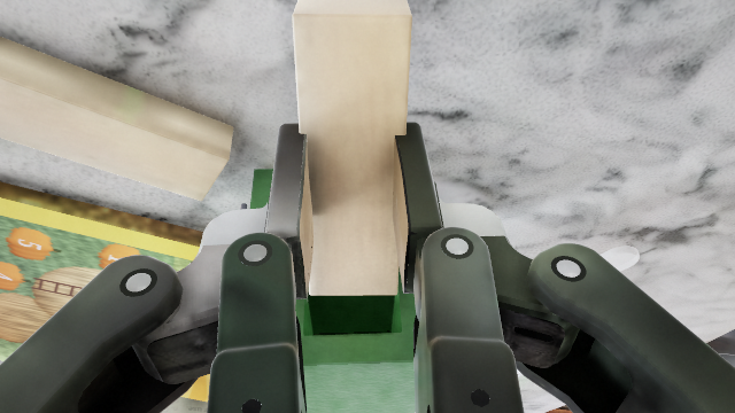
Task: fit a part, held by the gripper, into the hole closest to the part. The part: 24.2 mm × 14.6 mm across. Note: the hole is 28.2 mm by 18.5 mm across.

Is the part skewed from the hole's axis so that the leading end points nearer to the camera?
Yes

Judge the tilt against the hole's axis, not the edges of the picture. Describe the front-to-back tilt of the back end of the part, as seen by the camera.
Leaning away from the camera

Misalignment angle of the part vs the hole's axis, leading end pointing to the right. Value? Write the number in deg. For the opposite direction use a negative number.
0

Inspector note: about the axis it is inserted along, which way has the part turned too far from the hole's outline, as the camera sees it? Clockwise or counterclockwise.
clockwise

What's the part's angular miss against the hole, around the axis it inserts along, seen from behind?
2 degrees clockwise

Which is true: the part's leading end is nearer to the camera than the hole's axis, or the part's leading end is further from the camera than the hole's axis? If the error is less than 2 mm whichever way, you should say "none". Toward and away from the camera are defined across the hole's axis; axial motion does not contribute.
Further

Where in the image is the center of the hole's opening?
(352, 304)

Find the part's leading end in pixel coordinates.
(353, 278)

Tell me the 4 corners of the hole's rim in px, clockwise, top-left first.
(304, 279), (397, 276), (402, 332), (303, 335)

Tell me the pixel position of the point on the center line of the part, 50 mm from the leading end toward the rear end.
(352, 116)

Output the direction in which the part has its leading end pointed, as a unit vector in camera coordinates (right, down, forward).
[-0.01, 0.84, 0.54]

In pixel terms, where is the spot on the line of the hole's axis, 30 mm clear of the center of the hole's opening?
(351, 248)

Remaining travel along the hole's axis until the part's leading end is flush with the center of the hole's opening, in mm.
9.3 mm

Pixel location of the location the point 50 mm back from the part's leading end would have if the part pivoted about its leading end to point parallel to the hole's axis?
(352, 158)

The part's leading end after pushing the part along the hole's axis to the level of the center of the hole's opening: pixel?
(353, 294)
